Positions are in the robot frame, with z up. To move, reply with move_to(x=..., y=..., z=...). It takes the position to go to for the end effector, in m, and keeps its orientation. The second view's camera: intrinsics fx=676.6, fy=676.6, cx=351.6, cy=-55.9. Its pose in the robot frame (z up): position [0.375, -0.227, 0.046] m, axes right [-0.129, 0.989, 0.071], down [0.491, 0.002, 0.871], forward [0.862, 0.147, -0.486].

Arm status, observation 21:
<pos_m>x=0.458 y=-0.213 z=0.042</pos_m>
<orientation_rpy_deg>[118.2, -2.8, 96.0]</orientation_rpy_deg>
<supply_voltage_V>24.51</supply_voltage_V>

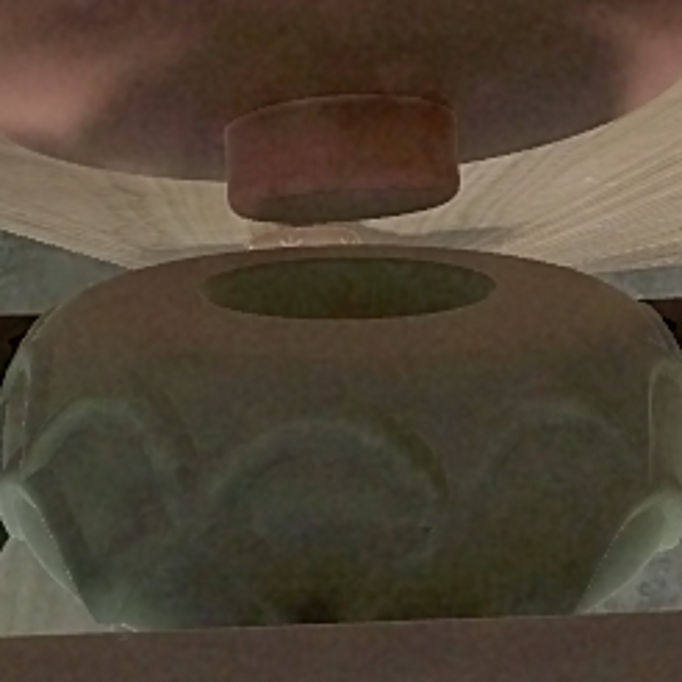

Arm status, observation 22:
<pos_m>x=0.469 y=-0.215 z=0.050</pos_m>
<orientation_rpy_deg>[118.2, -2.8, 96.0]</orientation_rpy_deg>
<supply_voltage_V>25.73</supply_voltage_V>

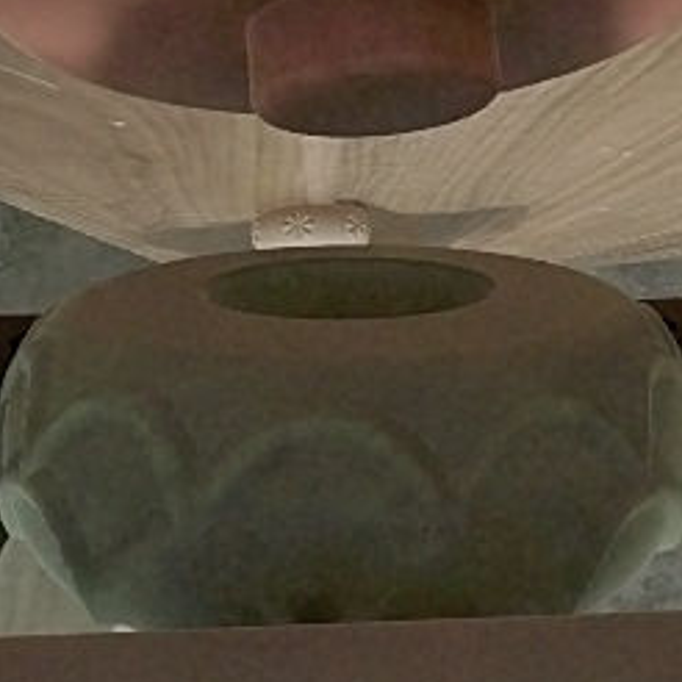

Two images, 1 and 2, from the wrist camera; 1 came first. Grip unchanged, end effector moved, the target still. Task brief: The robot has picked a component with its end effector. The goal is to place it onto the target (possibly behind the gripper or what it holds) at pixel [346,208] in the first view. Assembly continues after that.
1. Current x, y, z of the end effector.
x=0.469 y=-0.215 z=0.050

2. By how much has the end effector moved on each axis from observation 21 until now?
x=0.011 y=-0.002 z=0.008

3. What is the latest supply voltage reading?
25.73 V
